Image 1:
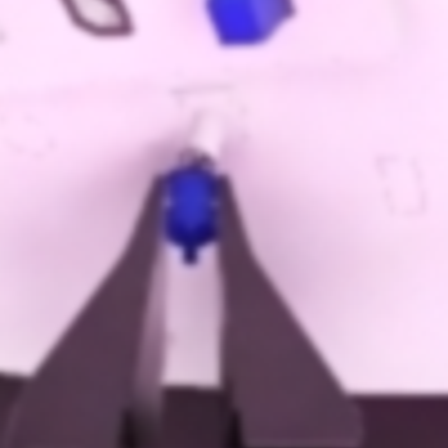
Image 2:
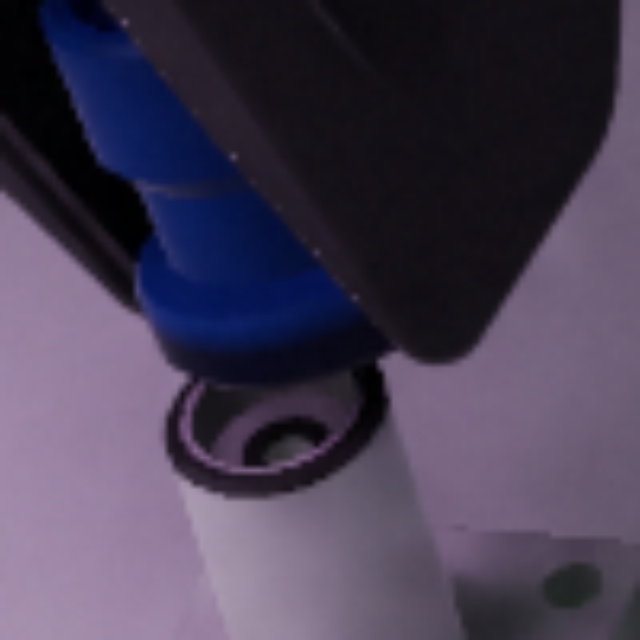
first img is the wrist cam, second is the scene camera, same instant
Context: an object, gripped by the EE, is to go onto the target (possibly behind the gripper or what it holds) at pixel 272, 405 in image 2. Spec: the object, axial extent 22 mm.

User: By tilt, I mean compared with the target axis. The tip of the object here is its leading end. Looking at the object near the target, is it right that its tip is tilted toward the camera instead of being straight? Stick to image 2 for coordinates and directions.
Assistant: Yes
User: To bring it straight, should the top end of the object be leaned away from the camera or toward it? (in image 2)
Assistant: Lean it 13 degrees toward the camera.
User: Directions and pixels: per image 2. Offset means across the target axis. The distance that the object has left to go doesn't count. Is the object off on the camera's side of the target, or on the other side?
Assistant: the other side
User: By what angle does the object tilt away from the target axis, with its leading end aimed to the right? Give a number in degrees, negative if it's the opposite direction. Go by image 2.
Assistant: 4
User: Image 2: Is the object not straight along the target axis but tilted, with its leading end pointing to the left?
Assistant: no
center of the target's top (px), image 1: (196, 162)
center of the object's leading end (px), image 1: (192, 181)
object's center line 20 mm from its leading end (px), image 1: (190, 256)
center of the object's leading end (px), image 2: (336, 288)
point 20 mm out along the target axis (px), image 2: (140, 1)
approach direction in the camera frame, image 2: [0.28, 0.64, 0.71]
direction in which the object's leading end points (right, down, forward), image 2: [0.37, 0.76, 0.53]
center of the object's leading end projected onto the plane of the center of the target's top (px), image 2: (352, 338)
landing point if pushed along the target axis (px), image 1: (194, 173)
